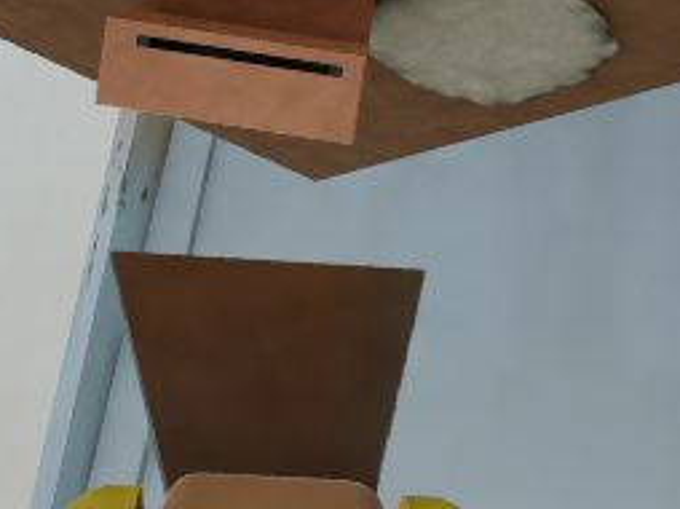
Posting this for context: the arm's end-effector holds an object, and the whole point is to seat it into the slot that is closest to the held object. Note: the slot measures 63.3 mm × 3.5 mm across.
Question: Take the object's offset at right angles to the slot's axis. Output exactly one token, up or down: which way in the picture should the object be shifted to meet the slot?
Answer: up
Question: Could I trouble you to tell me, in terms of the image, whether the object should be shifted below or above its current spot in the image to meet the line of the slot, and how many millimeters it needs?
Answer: Above, 27.4 mm
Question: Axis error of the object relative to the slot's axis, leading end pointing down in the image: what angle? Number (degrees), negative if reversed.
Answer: -1
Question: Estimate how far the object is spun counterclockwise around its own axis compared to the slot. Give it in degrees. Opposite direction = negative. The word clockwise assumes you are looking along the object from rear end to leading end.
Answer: 4
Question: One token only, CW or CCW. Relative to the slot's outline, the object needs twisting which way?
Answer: CW
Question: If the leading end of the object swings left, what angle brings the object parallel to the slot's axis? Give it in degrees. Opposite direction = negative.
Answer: -6
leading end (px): (268, 264)
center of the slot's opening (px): (238, 56)
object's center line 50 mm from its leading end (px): (268, 358)
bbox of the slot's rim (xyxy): [148, 37, 330, 75]
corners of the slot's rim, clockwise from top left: (149, 37), (330, 65), (329, 75), (148, 46)
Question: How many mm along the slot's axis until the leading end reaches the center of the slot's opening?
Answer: Can't tell exactly when looking along the axis: probably 126 to 164 mm. A side view would settle it.
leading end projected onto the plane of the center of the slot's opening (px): (316, 136)
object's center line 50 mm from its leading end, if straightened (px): (234, 355)
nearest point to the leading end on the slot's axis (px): (133, 123)
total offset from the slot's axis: 38.3 mm
